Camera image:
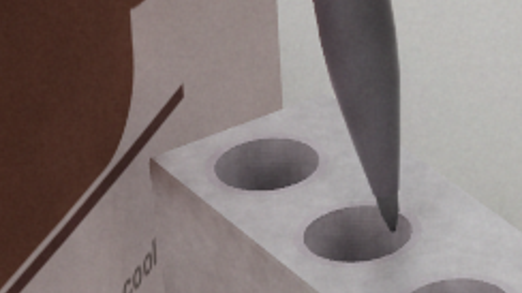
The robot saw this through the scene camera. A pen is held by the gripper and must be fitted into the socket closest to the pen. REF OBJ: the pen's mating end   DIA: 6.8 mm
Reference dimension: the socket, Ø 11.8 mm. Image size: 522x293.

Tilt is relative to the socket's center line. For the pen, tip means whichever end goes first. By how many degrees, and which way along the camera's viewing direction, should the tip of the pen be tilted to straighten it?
2° away from the camera

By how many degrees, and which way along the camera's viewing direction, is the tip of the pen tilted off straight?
2° toward the camera

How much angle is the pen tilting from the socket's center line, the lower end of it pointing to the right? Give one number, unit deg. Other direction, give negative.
4

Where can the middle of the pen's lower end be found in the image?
[392, 230]

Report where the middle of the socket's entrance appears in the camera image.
[357, 233]

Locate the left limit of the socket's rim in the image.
[303, 238]

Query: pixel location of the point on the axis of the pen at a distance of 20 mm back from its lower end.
[364, 67]

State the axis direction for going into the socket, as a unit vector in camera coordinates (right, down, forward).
[0.08, 0.86, 0.50]

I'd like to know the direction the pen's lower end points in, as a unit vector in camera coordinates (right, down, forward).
[0.15, 0.87, 0.47]

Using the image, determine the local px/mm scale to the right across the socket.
9.2

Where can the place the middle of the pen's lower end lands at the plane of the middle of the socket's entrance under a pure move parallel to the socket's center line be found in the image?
[392, 230]
